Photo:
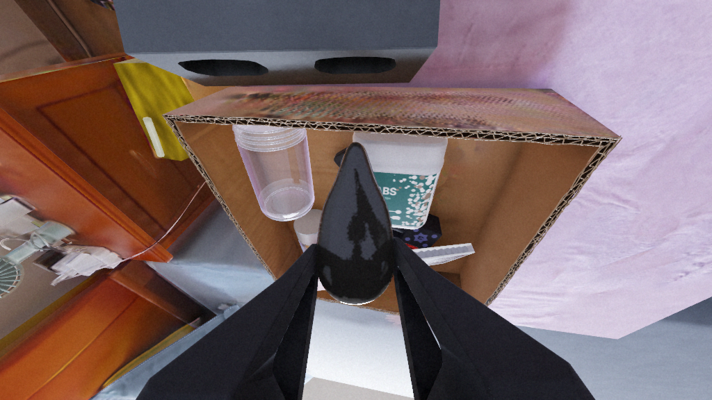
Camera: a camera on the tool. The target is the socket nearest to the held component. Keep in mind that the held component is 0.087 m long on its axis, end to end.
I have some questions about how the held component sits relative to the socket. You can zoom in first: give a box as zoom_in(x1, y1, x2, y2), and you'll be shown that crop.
zoom_in(160, 0, 520, 360)
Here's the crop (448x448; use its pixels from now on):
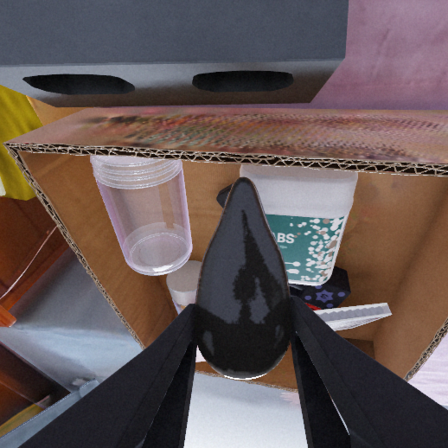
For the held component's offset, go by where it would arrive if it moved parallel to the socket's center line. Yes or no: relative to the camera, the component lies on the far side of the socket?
Yes
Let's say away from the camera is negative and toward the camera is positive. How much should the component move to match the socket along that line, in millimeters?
+3.6 mm
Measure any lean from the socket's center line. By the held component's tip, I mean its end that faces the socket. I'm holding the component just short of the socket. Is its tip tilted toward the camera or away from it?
Away from the camera.
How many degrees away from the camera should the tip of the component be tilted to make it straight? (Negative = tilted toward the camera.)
-19°
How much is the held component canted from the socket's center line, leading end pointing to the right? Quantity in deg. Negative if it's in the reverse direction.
1
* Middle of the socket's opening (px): (242, 82)
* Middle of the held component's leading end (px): (243, 177)
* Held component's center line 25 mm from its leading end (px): (243, 232)
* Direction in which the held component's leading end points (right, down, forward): [0.00, -1.00, 0.09]
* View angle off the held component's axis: 70°
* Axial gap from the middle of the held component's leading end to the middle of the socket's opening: 37.2 mm
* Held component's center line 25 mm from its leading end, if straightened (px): (244, 232)
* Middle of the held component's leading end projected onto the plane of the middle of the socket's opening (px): (242, 85)
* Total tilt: 19°
